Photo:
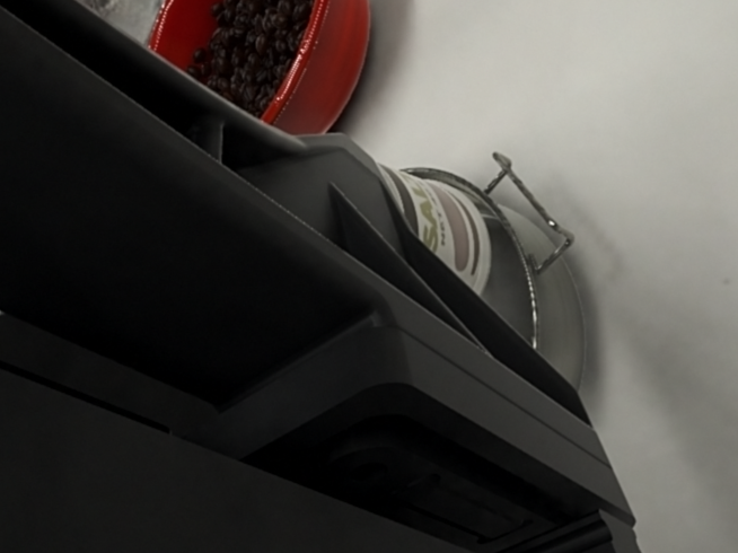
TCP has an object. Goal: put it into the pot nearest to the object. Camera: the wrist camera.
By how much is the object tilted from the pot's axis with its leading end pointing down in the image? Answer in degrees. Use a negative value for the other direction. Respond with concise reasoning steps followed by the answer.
Leading end at [418, 255]
10 mm back along its center line: [402, 250]
If it were straight, that would be at [395, 249]
The difference has a component of 0.0 px up in the image
At about 3.55 px/mm, that's 0.0 / 3.55 = 0.0 mm
Its back end leans asin(0.0 / 10) = 0° that way
=> 0
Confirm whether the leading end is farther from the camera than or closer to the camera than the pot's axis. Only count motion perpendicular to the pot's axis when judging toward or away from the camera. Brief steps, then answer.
Leading end at [418, 255], pot at [394, 321]
Gap along the axis ≈ 7.5 mm
Pushed straight in, it lands at [434, 259]
Its miss has a component of 30.3 px closer to the camera
Scale that way ≈ 2.46 px/mm
Offset = 30.3 / 2.46 = 12.3 mm
=> Closer
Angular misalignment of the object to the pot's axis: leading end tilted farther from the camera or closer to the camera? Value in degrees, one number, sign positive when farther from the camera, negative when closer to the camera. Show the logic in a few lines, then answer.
Leading end at [418, 255]
10 mm back along its center line: [402, 250]
If it were straight, that would be at [395, 249]
The difference has a component of 6.4 px closer to the camera
At about 2.56 px/mm, that's 6.4 / 2.56 = 2.5 mm
Its back end leans asin(2.5 / 10) = 14° that way, so its leading end points farther from the camera
=> 14
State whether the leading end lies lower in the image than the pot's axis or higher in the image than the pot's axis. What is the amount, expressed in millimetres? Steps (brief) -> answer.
Leading end at [418, 255], pot at [394, 321]
Gap along the axis ≈ 7.5 mm
Pushed straight in, it lands at [434, 259]
Its miss has a component of 68.9 px up in the image
Scale that way ≈ 3.34 px/mm
Offset = 68.9 / 3.34 = 20.6 mm
=> 20.6 mm higher
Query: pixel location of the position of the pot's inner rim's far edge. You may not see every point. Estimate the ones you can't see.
[300, 298]
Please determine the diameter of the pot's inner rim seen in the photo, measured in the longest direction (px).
327
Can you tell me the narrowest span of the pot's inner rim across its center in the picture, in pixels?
233
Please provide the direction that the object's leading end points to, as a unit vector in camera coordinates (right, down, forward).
[0.55, 0.29, 0.79]
